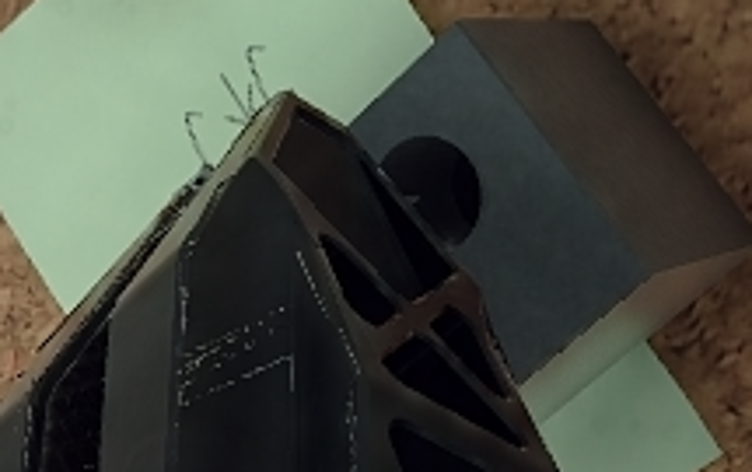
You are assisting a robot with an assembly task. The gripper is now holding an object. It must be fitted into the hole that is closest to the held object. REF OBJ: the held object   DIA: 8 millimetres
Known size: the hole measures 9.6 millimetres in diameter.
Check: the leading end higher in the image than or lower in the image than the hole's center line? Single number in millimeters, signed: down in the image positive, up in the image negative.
0

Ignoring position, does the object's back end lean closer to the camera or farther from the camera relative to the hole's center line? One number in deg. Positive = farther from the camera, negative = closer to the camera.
6

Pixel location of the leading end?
(419, 197)

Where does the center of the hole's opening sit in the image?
(426, 196)

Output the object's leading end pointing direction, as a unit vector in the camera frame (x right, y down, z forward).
[0.57, -0.15, 0.81]

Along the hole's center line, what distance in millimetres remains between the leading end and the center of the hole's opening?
1 mm

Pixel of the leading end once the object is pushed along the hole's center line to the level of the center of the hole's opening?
(424, 196)

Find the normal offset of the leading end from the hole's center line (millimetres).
0
